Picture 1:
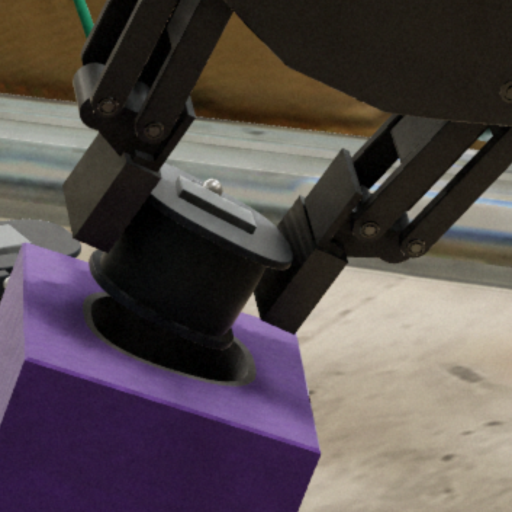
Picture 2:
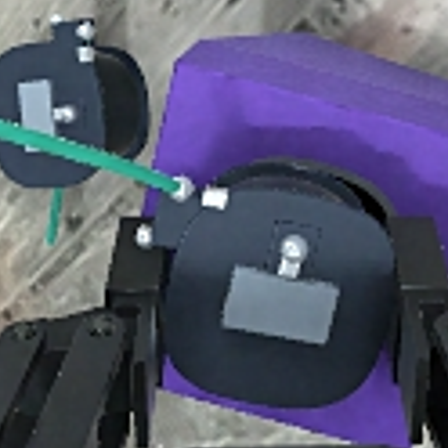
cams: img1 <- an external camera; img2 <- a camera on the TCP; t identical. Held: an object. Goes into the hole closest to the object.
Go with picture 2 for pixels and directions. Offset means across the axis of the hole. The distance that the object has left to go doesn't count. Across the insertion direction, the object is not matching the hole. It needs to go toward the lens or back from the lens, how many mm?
Back from the lens, 1.8 mm.
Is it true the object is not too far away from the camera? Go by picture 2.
Yes
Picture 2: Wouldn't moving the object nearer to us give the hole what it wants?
No
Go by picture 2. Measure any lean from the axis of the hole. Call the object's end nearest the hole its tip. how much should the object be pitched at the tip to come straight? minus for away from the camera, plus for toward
+4°
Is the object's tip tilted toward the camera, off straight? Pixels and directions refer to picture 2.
No.
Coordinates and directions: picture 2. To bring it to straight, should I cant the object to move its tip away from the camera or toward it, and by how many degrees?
Tip toward the camera, 4°
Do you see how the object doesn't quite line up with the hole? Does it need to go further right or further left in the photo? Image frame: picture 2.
It needs to go further right.
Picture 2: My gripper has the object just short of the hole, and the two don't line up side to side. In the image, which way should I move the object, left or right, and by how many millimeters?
Right, 4.2 mm
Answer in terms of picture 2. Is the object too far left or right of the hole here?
left
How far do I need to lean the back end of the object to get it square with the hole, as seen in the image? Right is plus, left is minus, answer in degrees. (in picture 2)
-9°
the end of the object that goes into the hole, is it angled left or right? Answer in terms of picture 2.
left
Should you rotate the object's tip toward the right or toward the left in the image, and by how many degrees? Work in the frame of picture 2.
Toward the right, 9°
